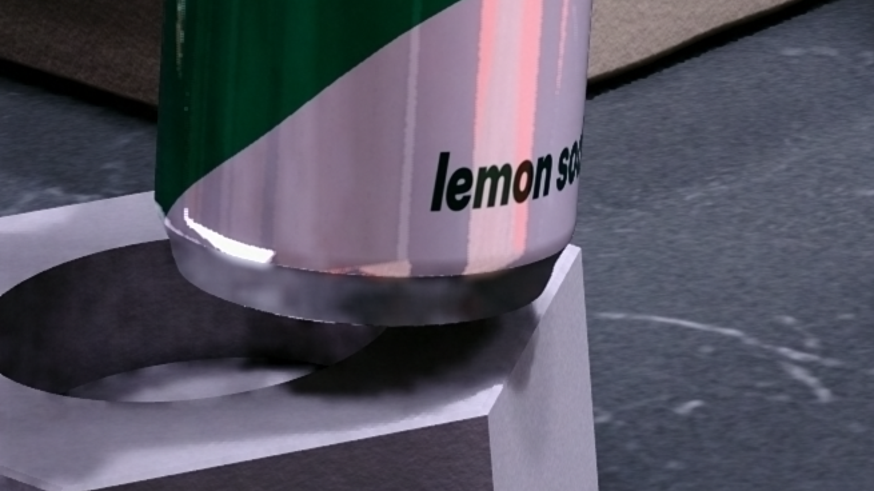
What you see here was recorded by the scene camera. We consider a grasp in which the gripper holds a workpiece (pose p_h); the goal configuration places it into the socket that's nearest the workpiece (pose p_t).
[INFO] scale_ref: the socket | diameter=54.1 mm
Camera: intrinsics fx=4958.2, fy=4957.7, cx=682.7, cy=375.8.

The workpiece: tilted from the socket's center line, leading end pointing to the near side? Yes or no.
Yes

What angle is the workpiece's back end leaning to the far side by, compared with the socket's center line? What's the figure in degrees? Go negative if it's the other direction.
6

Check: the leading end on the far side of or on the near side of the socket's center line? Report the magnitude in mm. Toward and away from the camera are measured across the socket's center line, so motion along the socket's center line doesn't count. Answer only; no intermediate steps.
Near side, 14 mm

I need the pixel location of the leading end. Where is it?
[361, 274]

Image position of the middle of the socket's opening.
[187, 315]

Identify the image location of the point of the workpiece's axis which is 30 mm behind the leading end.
[376, 40]

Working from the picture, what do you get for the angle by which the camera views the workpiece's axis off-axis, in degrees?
74°

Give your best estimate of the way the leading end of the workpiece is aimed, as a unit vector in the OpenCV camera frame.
[-0.08, 0.95, 0.29]

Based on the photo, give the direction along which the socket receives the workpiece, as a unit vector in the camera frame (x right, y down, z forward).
[0.06, 0.91, 0.40]

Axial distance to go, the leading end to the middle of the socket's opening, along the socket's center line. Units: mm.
9 mm

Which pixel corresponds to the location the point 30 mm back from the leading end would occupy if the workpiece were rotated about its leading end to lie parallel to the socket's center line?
[341, 48]

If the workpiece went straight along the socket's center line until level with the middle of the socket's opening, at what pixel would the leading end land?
[367, 339]

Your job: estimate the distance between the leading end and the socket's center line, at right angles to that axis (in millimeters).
26 mm
